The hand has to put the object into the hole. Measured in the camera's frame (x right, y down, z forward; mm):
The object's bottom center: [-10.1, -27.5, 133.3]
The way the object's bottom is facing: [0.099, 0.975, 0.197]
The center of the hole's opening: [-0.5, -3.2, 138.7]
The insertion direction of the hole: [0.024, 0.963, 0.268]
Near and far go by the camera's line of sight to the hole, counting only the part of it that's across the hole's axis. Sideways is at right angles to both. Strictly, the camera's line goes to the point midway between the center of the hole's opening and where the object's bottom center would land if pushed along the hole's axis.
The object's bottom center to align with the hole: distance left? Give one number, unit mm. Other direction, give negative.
-8.9

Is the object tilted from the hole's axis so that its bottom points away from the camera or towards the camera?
Towards

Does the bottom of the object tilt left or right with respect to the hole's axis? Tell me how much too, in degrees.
4° right

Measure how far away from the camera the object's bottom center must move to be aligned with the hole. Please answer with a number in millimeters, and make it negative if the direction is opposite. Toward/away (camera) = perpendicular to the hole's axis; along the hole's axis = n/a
-1.6
